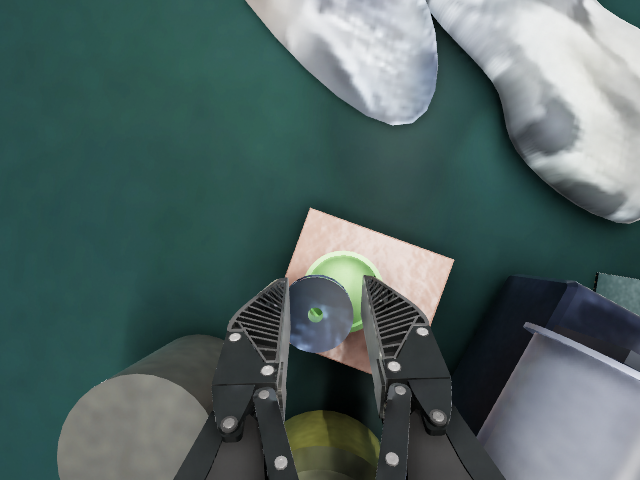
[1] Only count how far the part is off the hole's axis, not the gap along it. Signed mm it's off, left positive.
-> 15.4 mm
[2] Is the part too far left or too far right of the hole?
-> left
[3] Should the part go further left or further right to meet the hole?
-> right
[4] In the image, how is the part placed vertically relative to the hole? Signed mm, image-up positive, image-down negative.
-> -9.1 mm
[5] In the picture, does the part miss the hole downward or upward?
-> It misses downward in the picture.
